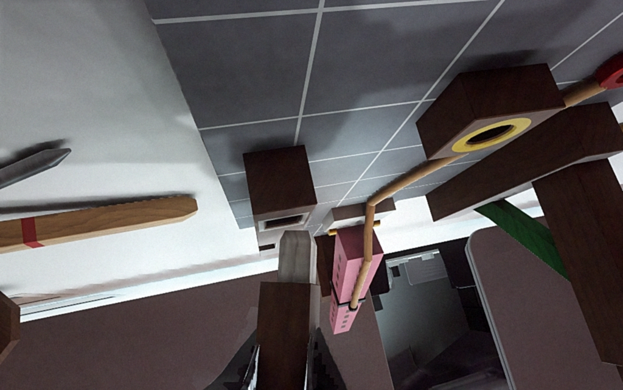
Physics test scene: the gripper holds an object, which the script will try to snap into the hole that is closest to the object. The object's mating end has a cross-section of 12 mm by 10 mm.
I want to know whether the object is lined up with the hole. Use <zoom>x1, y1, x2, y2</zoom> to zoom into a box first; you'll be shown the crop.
<zoom>180, 150, 370, 340</zoom>
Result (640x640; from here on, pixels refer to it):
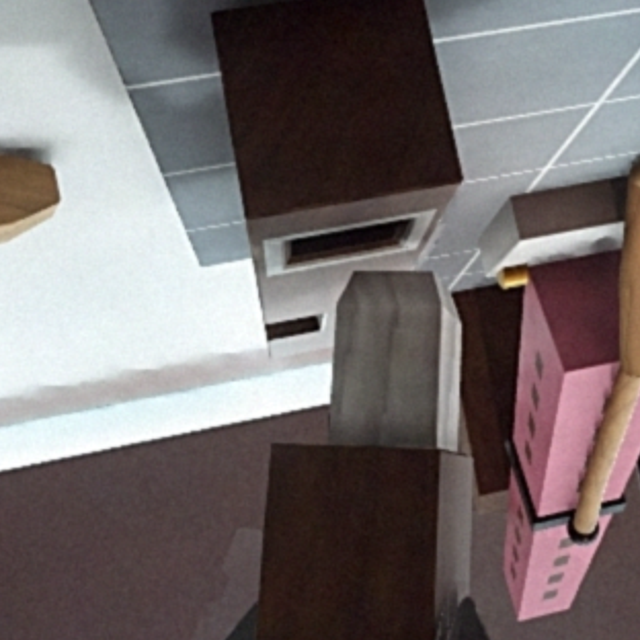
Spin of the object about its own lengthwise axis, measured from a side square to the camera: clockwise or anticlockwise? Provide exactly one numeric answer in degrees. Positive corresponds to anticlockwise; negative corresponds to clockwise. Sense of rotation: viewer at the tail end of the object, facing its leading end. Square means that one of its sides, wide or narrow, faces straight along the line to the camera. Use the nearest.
12
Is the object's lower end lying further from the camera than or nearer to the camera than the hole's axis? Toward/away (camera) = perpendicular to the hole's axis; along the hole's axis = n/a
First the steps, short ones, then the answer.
Leading end at [403, 280], hole at [346, 244]
Gap along the axis ≈ 4.0 mm
Pushed straight in, it lands at [395, 239]
Its miss has a component of 4.9 px further from the camera
Scale that way ≈ 1.92 px/mm
Offset = 4.9 / 1.92 = 2.6 mm
So: Further
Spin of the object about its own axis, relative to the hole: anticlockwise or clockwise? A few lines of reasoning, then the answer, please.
Across its leading end, its midline runs from [360, 279] to [446, 280]
Matched to the hole, that would run from [359, 277] to [446, 282]
So it's rolled about 17° anticlockwise
So: Anticlockwise
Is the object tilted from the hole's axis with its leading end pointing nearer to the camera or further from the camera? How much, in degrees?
Further, 1°
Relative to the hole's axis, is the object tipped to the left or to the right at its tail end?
Left
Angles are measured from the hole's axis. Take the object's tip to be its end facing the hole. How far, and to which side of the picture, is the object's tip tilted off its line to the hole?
14° to the right
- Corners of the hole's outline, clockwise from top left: [287, 241], [411, 218], [398, 247], [287, 268]
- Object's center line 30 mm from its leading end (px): [387, 610]
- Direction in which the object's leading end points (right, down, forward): [0.04, -0.96, 0.28]
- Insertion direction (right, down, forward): [-0.21, -0.95, 0.25]
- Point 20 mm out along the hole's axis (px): [387, 456]
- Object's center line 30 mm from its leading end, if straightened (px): [468, 602]
